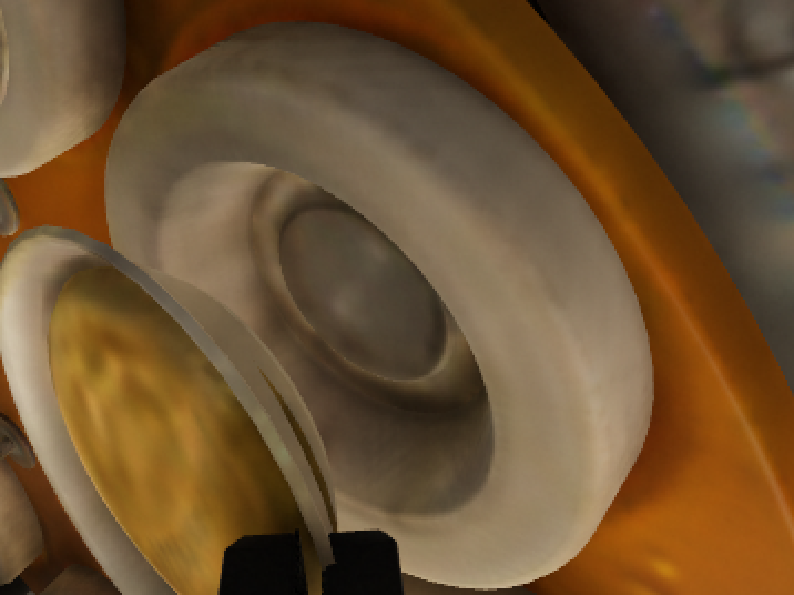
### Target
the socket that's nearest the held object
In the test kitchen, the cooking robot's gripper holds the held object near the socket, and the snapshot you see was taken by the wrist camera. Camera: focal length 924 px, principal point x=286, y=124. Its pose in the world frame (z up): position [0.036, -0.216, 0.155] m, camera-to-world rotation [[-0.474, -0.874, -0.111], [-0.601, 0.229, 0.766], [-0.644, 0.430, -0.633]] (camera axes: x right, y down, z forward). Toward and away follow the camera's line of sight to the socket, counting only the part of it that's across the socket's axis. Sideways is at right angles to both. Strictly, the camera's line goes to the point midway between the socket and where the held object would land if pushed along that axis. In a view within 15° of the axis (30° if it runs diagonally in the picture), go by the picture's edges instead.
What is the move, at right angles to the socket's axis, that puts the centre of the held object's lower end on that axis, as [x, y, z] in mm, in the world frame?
[-3.7, 5.3, 0.0]

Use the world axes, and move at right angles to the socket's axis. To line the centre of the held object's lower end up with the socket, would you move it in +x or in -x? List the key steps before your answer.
Move down in the image ≈ 1.4 mm, along [-0.93, -0.38, 0.00]
Move away from the camera ≈ 6.3 mm, along [-0.38, 0.93, 0.00]
x: 1.4 × -0.93 + 6.3 × -0.38 = -3.7 mm
So: -x

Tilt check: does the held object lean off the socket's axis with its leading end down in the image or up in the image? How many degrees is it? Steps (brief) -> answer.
Leading end at x=219, y=417
10 mm back along its center line: x=167, y=455
If it were straight, that would be at x=170, y=461
The difference has a component of 6.5 px up in the image
At about 7.14 px/mm, that's 6.5 / 7.14 = 0.9 mm
Its rear end leans asin(0.9 / 10) = 5° that way, so its leading end points down in the image
So: 5° down

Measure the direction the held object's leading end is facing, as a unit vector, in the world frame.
[-0.09, -0.01, -1.00]

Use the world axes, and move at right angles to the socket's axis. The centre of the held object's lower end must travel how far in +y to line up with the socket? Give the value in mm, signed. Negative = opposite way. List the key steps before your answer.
Move down in the image ≈ 1.4 mm, along [-0.93, -0.38, 0.00]
Move away from the camera ≈ 6.3 mm, along [-0.38, 0.93, 0.00]
y: 1.4 × -0.38 + 6.3 × 0.93 = 5.3 mm
So: 5.3

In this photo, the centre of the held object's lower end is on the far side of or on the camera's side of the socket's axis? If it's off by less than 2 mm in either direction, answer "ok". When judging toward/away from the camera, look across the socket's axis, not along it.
Camera's side
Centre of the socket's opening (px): x=309, y=346
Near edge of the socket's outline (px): x=407, y=257
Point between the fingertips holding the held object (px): x=317, y=532
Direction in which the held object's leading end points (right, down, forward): [0.69, -0.35, 0.63]
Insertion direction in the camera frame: [0.64, -0.43, 0.63]
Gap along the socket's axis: 23.9 mm
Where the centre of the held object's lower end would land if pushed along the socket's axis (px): x=318, y=326
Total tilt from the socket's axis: 5°
